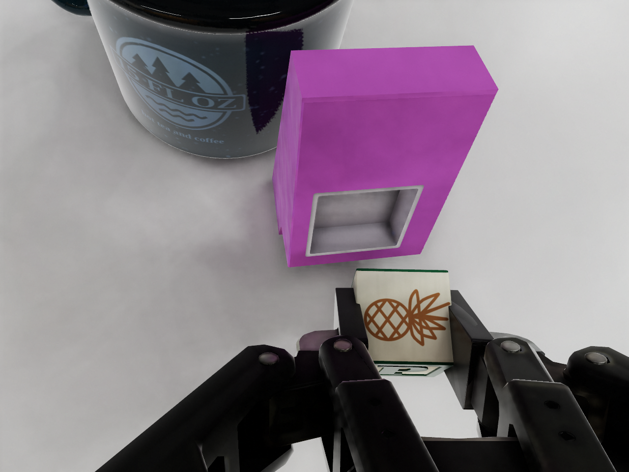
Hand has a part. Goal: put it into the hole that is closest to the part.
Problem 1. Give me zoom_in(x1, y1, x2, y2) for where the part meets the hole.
zoom_in(290, 170, 560, 440)
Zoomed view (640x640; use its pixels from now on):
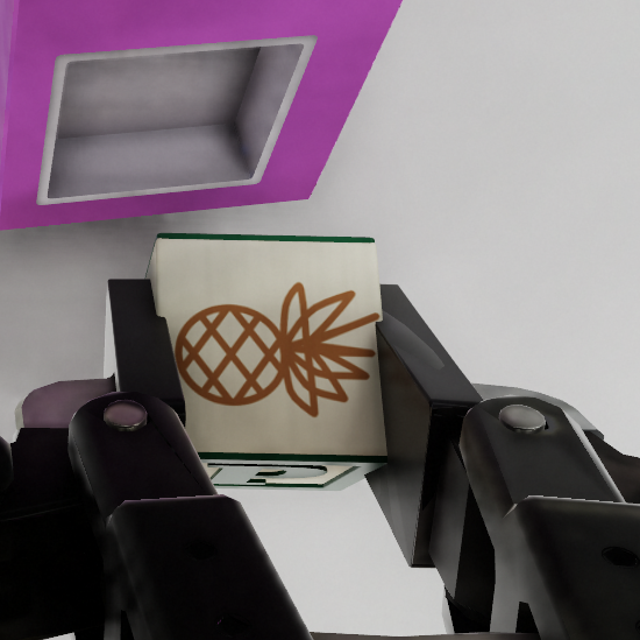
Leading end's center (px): (249, 266)
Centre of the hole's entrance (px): (168, 126)
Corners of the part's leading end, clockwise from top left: (155, 231), (377, 236), (328, 296), (139, 292)
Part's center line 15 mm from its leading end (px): (253, 369)
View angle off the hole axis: 56.1°
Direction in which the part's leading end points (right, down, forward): [0.02, -0.93, 0.38]
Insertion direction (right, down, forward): [-0.17, -0.81, 0.56]

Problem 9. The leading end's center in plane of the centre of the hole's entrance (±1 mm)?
No
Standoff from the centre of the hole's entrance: 20.3 mm
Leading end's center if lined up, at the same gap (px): (200, 244)
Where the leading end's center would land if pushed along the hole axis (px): (215, 152)

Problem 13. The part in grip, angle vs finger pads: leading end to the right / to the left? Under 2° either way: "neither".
neither

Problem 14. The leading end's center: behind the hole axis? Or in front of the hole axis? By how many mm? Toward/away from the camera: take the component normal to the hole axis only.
10.6 mm behind

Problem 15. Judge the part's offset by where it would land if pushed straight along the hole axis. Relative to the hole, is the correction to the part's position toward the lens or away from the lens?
Toward the lens

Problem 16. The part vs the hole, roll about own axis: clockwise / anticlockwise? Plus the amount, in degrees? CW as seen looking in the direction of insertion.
5.4° anticlockwise

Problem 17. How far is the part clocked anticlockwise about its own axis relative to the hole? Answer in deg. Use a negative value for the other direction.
+5.4

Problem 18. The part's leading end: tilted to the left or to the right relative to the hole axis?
Right

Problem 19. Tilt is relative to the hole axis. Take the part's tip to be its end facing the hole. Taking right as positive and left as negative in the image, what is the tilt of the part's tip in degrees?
13.3°

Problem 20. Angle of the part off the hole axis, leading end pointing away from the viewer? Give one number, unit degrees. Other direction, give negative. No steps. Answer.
-9.4

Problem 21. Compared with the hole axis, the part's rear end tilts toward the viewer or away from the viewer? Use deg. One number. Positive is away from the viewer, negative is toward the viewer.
+9.4
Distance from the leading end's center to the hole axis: 12.0 mm
